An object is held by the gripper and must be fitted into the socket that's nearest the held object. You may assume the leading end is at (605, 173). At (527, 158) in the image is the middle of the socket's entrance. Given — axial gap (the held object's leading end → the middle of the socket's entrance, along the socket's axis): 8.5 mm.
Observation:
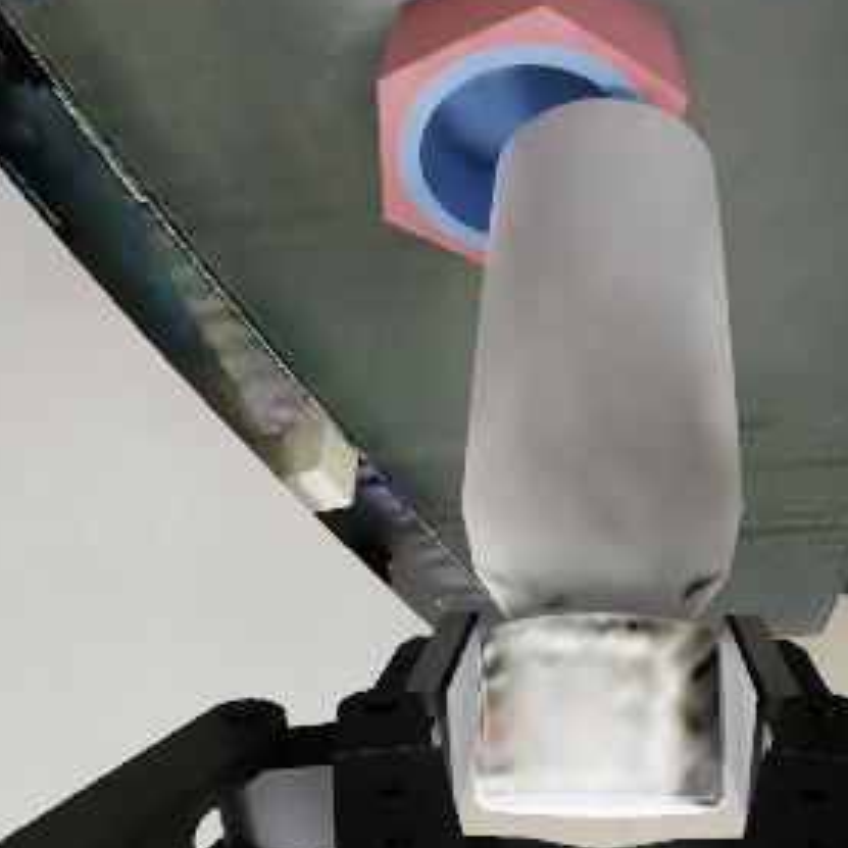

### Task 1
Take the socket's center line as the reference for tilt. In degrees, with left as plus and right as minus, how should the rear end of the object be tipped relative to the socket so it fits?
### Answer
-4°

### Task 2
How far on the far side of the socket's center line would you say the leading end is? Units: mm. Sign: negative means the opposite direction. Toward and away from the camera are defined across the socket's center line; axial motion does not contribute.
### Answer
+1

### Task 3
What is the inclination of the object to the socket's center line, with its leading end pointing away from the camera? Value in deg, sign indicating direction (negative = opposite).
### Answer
-9

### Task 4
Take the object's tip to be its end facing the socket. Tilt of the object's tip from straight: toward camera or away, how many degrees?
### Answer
Toward, 9°
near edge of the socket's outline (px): (518, 64)
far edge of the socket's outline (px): (535, 240)
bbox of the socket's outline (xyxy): [419, 64, 636, 240]
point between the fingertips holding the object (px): (602, 673)
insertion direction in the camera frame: [-0.07, -0.84, 0.54]
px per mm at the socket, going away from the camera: 3.2
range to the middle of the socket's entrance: 22.3 cm
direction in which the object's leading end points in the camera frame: [0.00, -0.91, 0.41]
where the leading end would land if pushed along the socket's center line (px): (603, 155)
